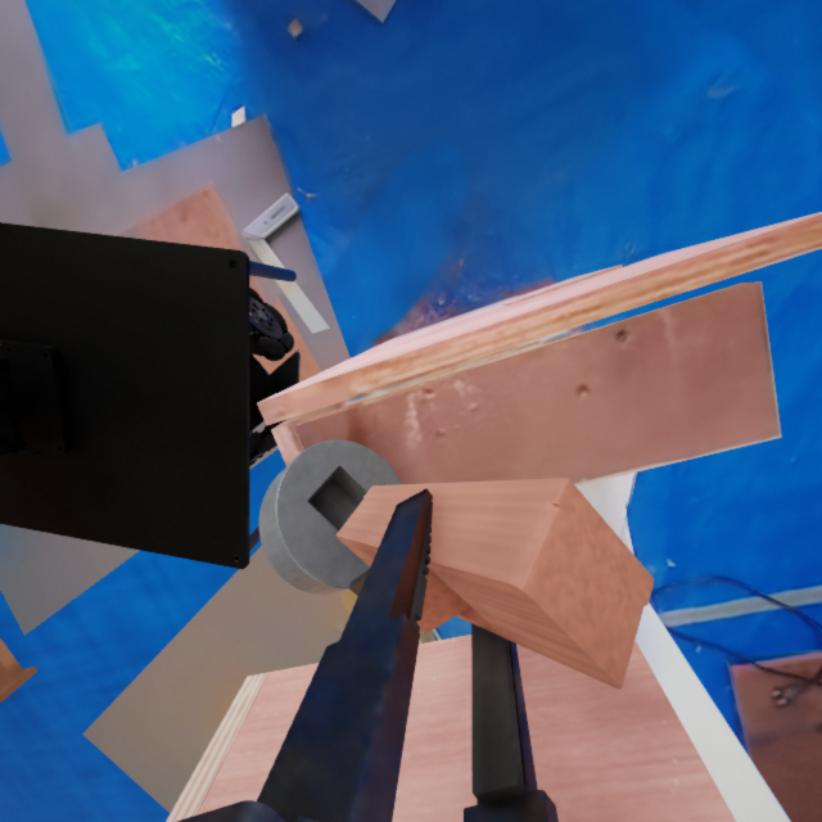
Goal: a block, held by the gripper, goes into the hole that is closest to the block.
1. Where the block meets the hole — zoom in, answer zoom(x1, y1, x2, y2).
zoom(190, 362, 650, 822)
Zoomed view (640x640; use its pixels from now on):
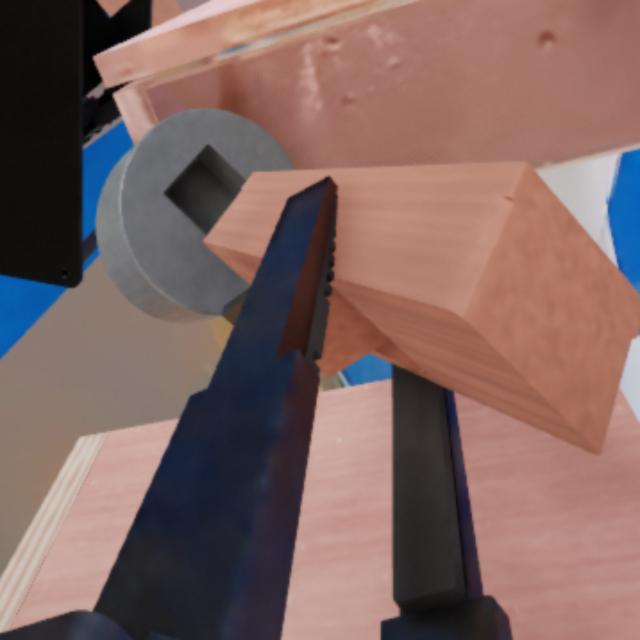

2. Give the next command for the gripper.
Swing the block's rear end 13 degrees up in the image and 12 degrees farther from the camera, pivoting on its leading end. Twist it 4 degrees clockwise, as seen from its rear end. Move the block 20.3 mm up in the image and 11.4 mm farther from the camera. Then slide it straight in.

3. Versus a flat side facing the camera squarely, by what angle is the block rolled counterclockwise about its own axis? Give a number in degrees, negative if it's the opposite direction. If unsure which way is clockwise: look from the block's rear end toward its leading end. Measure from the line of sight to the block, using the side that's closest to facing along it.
-26

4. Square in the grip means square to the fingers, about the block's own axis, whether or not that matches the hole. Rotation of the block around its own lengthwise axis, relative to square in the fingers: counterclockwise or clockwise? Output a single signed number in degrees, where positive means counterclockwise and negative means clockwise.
10

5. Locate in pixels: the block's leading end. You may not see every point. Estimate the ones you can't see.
(269, 242)

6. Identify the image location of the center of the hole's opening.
(223, 202)

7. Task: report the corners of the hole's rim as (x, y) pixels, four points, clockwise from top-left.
(208, 143), (277, 211), (239, 266), (162, 193)

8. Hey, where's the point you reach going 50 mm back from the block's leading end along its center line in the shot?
(357, 261)

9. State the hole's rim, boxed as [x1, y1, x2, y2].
[162, 143, 277, 266]

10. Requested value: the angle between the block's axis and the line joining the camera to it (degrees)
27 degrees

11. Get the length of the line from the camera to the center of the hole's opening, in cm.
22.2 cm

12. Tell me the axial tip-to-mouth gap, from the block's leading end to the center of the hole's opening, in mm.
35.8 mm

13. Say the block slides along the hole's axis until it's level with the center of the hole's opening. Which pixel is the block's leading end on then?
(221, 262)
